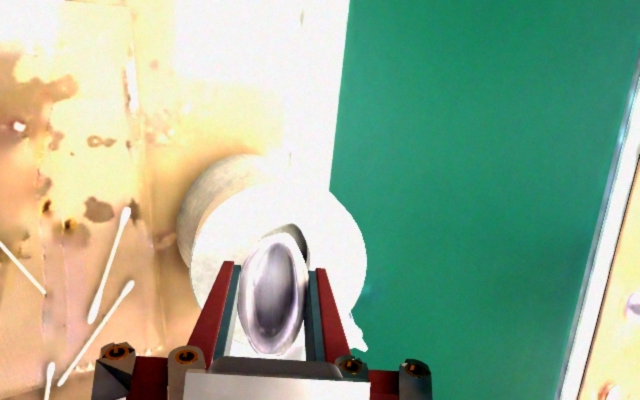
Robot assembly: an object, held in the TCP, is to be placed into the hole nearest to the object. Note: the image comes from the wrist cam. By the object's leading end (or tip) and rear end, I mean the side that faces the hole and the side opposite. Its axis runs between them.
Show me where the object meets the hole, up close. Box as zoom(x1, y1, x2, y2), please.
zoom(160, 170, 380, 390)
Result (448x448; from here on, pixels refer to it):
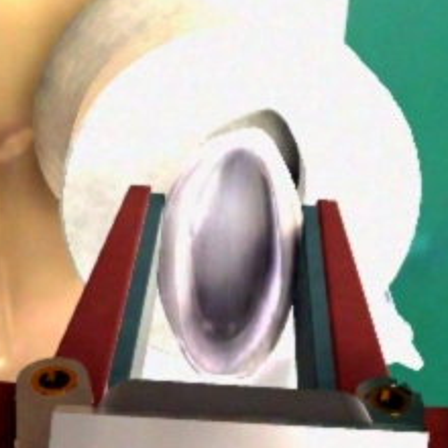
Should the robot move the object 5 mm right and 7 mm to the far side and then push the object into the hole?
Not yet. Tilt the object's rear end 3.6 degrees right and 7.6 degrees to the far side, pivoting on its leading end. Then make that move, and guide it straight in.
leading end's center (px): (230, 236)
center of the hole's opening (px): (245, 202)
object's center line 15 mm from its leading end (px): (229, 258)
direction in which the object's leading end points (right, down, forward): [-0.08, -0.11, 0.99]
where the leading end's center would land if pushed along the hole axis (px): (219, 180)
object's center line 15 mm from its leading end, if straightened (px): (236, 266)
